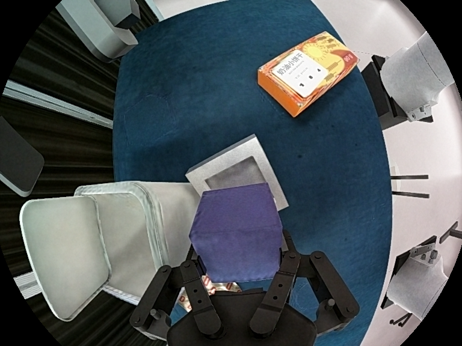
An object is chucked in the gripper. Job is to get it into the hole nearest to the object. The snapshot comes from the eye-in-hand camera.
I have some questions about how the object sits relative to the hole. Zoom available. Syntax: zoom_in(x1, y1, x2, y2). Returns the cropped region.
zoom_in(150, 120, 350, 320)
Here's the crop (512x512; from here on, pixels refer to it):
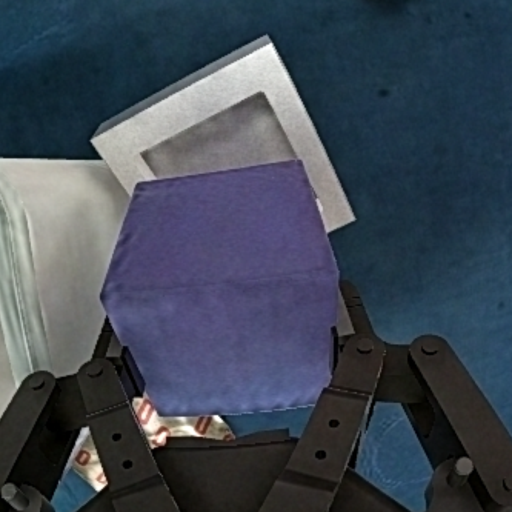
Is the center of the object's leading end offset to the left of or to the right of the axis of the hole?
left
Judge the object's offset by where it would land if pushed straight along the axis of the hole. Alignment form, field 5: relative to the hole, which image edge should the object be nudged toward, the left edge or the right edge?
Right edge
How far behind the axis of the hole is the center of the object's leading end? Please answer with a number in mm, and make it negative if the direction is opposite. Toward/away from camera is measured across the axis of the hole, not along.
+11.8
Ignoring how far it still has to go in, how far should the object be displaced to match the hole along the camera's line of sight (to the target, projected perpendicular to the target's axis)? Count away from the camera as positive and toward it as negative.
-11.8 mm
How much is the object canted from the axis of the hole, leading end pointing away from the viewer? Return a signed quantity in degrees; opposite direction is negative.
-1
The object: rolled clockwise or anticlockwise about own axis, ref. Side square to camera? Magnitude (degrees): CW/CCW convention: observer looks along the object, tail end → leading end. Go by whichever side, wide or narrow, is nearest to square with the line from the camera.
7° anticlockwise
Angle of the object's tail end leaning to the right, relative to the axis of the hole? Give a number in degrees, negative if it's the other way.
0
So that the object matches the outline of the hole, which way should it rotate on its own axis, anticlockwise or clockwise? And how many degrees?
19° anticlockwise
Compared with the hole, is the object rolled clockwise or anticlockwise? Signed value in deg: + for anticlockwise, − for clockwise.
-19
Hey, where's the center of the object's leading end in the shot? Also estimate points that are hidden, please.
(230, 238)
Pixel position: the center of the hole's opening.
(231, 185)
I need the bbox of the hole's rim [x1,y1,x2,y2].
[130, 89, 323, 262]
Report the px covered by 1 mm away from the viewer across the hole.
1.8
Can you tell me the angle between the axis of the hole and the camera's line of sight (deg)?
30
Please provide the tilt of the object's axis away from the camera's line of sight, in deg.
38
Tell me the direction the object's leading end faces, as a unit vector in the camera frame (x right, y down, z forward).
[0.03, -0.40, 0.92]
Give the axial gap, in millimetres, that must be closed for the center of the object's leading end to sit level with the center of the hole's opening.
27.5 mm
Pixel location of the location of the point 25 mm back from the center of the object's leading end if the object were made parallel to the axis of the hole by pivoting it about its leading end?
(232, 274)
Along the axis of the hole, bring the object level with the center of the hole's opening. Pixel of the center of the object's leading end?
(229, 205)
